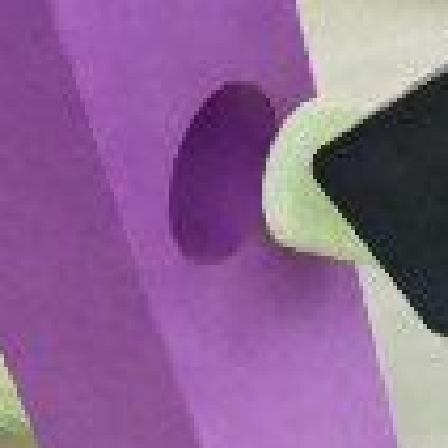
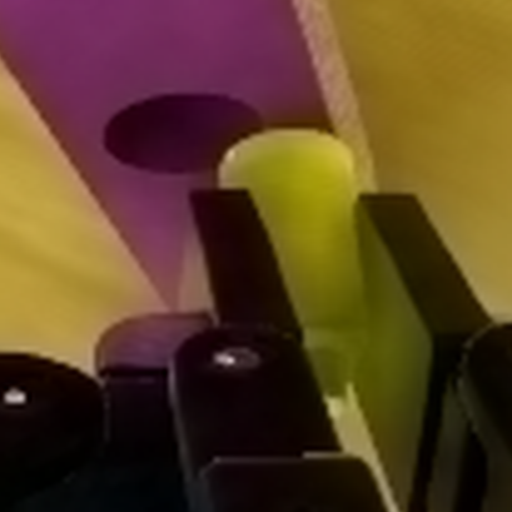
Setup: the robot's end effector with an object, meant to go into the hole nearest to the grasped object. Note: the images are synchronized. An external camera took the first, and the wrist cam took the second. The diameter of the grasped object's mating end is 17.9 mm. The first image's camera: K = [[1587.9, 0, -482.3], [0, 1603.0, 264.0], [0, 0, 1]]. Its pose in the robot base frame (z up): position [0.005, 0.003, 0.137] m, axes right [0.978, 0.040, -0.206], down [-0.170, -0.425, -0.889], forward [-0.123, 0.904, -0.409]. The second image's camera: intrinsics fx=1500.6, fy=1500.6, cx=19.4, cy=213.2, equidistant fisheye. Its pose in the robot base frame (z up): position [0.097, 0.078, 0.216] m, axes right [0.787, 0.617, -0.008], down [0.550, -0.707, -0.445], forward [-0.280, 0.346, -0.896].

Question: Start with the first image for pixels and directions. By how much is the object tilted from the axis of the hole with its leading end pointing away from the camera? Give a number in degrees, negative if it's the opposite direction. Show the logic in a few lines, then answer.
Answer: If it were straight, the object would be seen about 63° from end-on
It's seen about 61° from end-on
Its tail end leans 63 - 61 = 2° toward the camera, so its leading end points away from the camera
=> 2
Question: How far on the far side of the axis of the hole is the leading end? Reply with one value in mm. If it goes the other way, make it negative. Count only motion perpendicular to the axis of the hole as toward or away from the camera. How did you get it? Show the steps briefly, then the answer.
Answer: The first image: leading end at (305, 174), hole at (225, 174)
The second image: leading end at (285, 163), hole at (184, 135)
Let g be the gap along the axis, d the offset away from the first image's camera, and s the offset downward in the first image
s ≈ -1.6 mm
In the first image it looks 7.7 mm out along the axis: 0.87 g + 0.49 d = 7.7
In the second image it looks 12.0 mm across the axis (right is positive): 0.82 d - 0.57 s = 12.0
Solving: g = 1.2 mm, d = 13.5 mm
=> 13.5
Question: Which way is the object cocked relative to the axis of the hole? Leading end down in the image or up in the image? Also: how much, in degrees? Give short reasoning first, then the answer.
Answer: Leading end at (305, 174)
10 mm back along its center line: (399, 188)
If it were straight, that would be at (400, 192)
The difference has a component of 4.0 px up in the image
At about 10.02 px/mm, that's 4.0 / 10.02 = 0.4 mm
Its tail end leans asin(0.4 / 10) = 2° that way, so its leading end points down in the image
=> Down, 2 degrees
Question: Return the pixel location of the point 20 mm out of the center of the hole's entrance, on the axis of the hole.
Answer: (424, 214)
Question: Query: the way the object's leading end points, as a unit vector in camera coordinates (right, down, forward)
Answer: [-0.55, -0.19, 0.81]
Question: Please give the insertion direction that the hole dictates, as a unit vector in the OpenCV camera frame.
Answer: [-0.58, -0.23, 0.79]
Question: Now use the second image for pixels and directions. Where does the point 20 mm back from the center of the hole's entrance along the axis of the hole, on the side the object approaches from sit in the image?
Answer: (193, 292)
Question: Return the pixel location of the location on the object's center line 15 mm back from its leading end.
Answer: (295, 274)
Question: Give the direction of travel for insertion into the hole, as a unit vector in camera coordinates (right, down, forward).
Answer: [0.00, -0.90, 0.44]
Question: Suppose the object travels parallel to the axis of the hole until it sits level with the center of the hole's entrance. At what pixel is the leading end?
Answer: (284, 154)
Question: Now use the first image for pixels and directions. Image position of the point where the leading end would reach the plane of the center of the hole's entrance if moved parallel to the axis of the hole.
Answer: (295, 172)
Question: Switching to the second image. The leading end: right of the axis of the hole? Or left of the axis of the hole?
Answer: Right
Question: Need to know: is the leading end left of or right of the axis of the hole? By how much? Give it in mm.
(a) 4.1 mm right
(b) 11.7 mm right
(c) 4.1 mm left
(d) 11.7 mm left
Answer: b
